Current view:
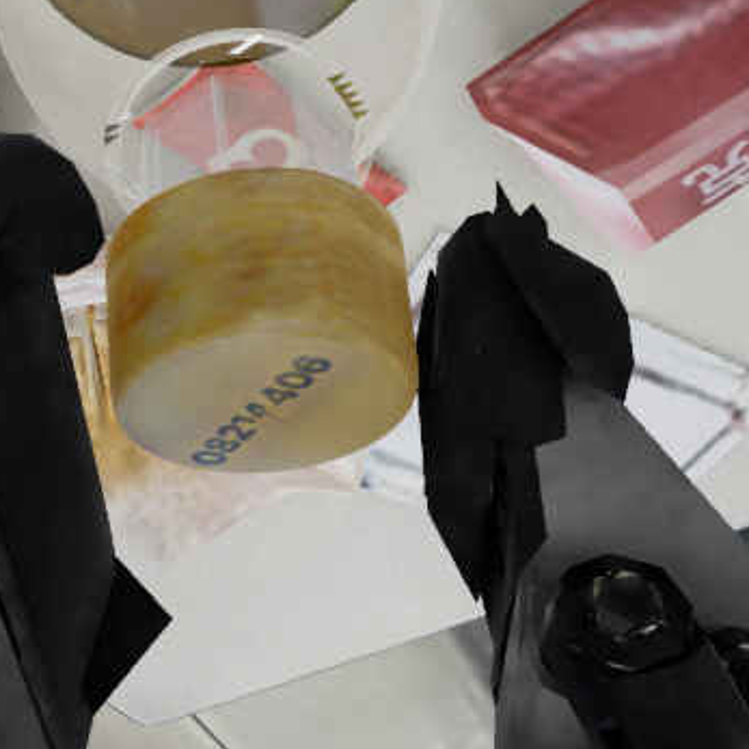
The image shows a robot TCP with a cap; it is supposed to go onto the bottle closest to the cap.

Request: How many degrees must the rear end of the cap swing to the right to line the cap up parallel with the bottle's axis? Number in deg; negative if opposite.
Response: 1
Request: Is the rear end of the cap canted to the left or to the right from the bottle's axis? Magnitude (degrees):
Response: 1° left
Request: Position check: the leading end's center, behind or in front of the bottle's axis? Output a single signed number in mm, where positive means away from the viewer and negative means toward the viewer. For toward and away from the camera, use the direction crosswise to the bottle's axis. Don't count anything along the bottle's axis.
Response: -3
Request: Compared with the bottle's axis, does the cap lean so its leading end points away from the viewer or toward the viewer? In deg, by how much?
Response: 13° toward
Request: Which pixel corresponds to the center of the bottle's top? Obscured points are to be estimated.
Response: [252, 243]
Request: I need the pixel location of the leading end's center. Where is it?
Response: [253, 259]
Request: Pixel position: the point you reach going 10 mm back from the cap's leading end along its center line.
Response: [261, 345]
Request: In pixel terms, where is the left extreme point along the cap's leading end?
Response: [106, 273]
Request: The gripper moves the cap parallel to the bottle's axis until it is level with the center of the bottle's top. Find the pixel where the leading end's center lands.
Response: [249, 220]
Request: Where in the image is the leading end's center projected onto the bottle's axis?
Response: [256, 282]
